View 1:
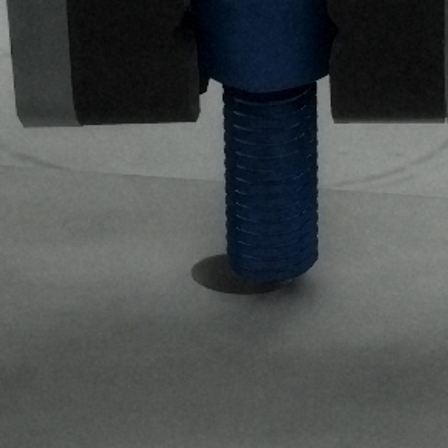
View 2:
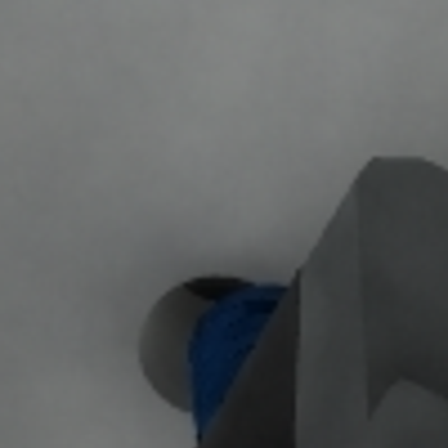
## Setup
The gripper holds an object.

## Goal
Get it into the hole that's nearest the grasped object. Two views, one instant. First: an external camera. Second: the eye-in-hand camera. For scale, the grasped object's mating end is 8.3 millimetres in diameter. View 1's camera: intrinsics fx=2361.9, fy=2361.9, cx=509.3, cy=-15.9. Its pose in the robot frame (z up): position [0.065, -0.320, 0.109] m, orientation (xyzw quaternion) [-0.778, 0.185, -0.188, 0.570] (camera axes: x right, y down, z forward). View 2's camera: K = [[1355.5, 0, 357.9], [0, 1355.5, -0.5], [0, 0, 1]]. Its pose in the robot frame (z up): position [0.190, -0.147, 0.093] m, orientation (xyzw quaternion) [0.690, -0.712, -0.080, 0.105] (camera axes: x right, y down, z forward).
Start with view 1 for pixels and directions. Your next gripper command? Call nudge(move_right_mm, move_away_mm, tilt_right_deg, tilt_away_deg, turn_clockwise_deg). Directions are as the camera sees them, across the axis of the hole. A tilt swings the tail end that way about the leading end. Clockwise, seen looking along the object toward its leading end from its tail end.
nudge(-2.7, 1.7, 4, 9, 0)

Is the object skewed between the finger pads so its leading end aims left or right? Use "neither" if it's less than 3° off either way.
neither

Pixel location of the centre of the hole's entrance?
(241, 272)

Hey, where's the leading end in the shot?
(272, 257)

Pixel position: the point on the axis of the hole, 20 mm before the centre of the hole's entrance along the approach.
(253, 63)

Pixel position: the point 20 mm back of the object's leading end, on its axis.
(267, 59)

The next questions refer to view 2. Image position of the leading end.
(261, 341)

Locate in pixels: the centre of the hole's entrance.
(217, 349)

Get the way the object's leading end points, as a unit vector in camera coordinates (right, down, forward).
[-0.16, -0.38, 0.91]

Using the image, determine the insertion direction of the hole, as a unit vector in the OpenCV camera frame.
[-0.04, -0.26, 0.97]

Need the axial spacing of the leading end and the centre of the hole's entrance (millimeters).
2.4 mm

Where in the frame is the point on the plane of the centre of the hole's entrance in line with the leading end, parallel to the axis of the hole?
(262, 321)

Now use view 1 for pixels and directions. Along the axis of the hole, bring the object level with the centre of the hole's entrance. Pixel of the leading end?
(271, 281)
